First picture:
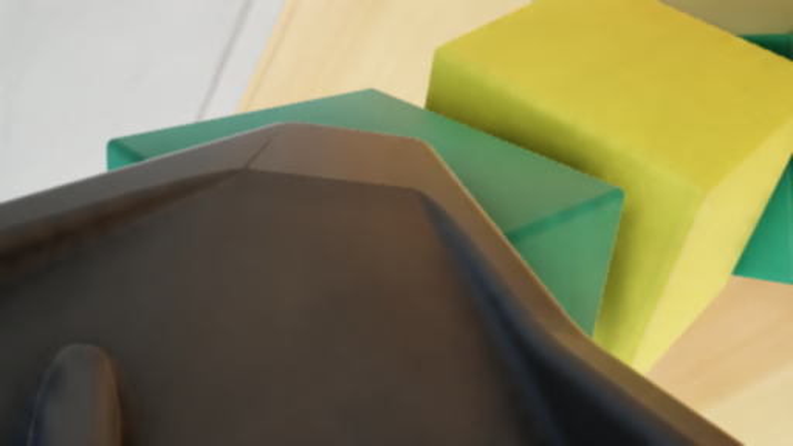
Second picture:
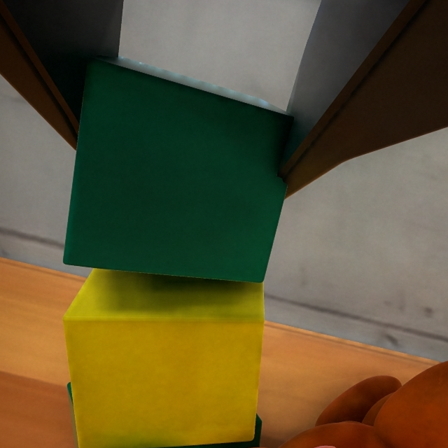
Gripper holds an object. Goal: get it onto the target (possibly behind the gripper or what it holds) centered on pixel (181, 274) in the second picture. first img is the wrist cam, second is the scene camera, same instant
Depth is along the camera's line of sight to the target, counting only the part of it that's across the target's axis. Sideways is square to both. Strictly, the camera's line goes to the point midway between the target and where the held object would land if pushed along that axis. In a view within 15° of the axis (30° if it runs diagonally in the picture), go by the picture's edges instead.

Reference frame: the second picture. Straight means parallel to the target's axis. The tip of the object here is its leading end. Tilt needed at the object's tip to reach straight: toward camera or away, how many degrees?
Away, 5°

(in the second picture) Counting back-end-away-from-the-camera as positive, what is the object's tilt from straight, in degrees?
5 degrees

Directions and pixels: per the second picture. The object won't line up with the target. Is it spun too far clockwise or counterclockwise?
It's spun 11° too far counterclockwise.

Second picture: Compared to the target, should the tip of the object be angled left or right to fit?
Right.

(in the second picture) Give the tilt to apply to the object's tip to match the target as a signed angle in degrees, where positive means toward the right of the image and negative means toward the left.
+9°

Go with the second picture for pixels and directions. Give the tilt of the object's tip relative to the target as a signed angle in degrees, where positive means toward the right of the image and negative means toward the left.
-9°

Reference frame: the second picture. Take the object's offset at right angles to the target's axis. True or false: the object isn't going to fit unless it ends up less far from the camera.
True

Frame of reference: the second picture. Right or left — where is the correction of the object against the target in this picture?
Right

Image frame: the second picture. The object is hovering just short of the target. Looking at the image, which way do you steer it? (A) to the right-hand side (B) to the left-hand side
A
